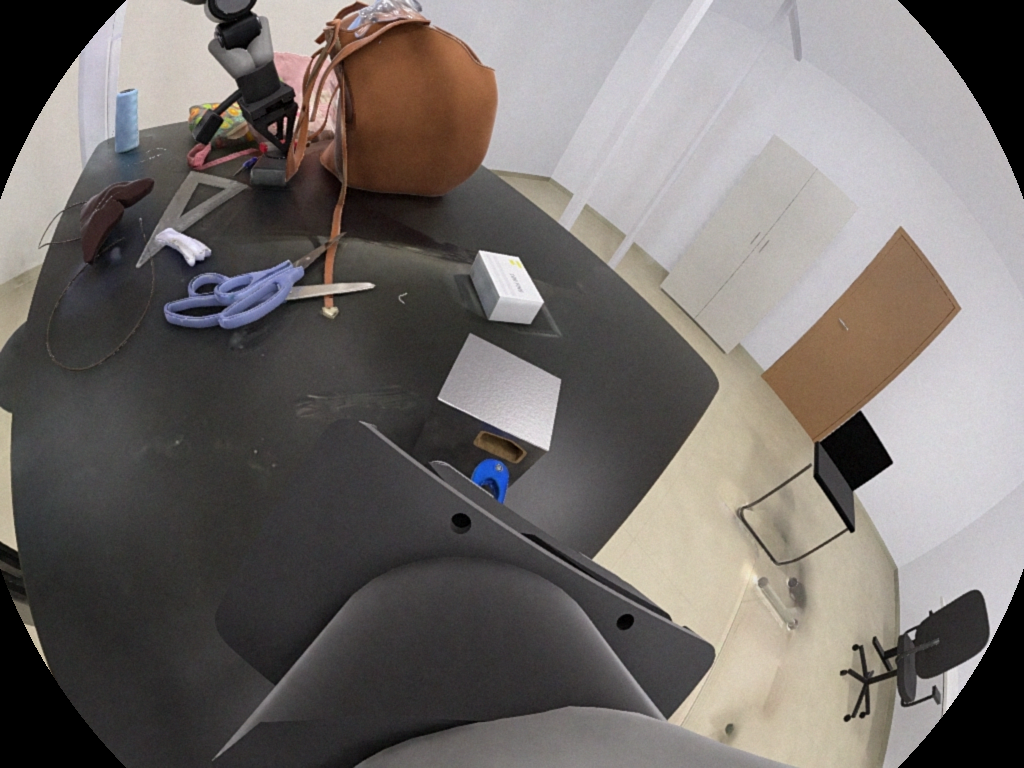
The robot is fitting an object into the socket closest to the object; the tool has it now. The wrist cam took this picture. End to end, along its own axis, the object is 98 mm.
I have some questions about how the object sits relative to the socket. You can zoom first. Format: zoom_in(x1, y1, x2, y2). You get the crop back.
zoom_in(440, 400, 540, 500)
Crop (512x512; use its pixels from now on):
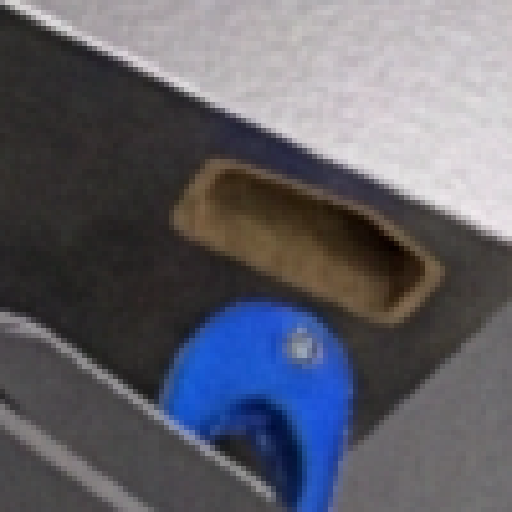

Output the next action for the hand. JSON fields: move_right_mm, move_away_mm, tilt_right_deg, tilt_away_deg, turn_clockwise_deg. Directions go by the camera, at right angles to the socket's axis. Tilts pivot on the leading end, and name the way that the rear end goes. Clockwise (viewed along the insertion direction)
{"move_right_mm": 0.3, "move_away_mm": 0.0, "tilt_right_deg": 1, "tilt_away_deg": -5, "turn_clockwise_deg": 0}
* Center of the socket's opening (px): [311, 240]
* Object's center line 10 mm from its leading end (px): [258, 406]
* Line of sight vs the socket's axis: 54°
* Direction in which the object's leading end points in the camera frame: [0.23, -0.72, 0.66]
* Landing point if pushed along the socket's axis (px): [309, 239]
